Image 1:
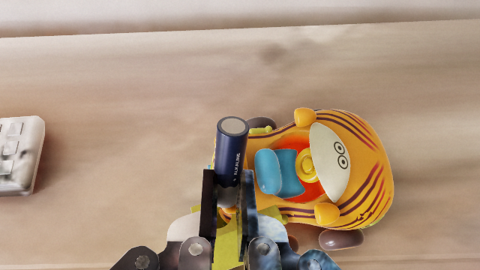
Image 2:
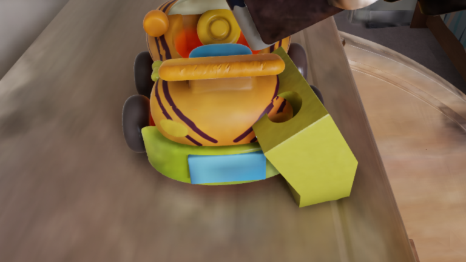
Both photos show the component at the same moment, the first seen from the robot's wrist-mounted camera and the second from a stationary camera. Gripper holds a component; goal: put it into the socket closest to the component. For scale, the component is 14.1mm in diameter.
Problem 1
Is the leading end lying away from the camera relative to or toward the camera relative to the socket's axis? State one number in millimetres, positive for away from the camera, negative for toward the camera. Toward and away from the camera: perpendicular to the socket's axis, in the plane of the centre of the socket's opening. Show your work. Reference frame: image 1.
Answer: Image 1: leading end at (224, 198), socket at (218, 217)
Image 2: leading end at (269, 43), socket at (283, 106)
Let g be the gap along the axis, d the offset away from image 1's camera, and s the offset to the right in image 1
s ≈ 6.5 mm
In image 1 it looks 7.7 mm out along the axis: 0.63 g + 0.77 d - 0.02 s = 7.7
In image 2 it looks 9.0 mm across the axis (right is positive): -1.0 d - 0.01 s = 9.0
Solving: g = 23.5 mm, d = -9.1 mm
So: -9.1
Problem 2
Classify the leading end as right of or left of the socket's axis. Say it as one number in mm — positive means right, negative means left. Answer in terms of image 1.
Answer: 6.5
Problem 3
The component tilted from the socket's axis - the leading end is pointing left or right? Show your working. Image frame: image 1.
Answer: Leading end at (224, 198)
50 mm back along its center line: (233, 126)
If it were straight, that would be at (198, 125)
The difference has a component of 31.9 px right
At about 2.32 px/mm, that's 31.9 / 2.32 = 13.8 mm
Its tail end leans asin(13.8 / 50) = 16° that way, so its leading end points left
So: left
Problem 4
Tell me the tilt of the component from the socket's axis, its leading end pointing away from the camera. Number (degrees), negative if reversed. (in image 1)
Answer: 8
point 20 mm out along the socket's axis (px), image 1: (210, 195)
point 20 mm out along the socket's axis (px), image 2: (260, 73)
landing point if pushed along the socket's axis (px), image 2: (295, 84)
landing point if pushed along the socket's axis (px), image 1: (233, 224)
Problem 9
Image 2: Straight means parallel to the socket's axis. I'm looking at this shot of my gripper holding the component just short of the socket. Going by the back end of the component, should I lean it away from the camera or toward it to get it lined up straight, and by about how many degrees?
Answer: Toward the camera, 16°
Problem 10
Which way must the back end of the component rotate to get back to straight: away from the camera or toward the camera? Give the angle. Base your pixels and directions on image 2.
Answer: Toward the camera, 16°
